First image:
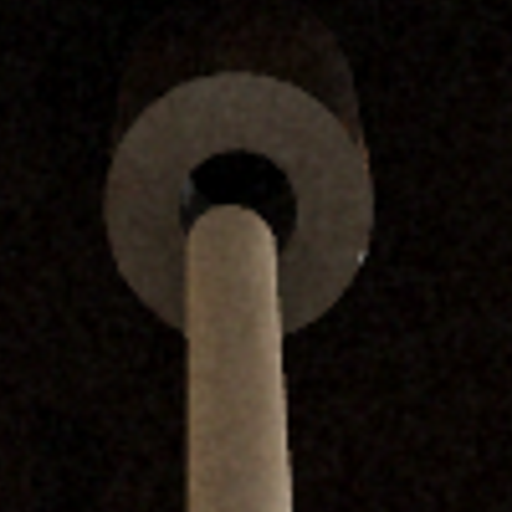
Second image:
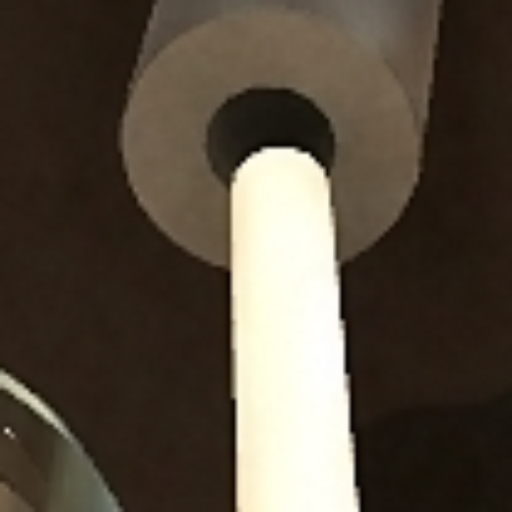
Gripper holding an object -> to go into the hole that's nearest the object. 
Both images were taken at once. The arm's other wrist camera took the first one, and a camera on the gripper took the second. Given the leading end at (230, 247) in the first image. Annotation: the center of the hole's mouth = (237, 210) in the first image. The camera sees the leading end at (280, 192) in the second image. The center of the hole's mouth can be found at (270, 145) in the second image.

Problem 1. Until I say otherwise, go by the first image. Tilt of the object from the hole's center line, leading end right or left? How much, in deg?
1° left
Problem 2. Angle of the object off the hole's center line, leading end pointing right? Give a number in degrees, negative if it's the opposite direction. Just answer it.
-1
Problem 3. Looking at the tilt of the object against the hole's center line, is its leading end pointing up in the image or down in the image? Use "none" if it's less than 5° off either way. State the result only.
Up
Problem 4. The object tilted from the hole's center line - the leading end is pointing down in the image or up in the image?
Up
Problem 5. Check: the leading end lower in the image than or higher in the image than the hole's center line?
Lower
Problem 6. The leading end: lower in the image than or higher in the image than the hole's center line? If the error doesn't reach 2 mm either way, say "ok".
ok
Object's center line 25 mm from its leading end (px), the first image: (234, 361)
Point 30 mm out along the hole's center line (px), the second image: (231, 329)
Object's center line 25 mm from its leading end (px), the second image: (287, 326)
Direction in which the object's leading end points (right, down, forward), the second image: [-0.10, -0.26, 0.96]
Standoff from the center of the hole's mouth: 8 mm
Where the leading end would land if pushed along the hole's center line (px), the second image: (289, 145)
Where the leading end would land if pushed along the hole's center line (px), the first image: (230, 225)
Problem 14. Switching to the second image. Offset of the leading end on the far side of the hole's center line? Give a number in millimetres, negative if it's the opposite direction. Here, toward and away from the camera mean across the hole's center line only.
0
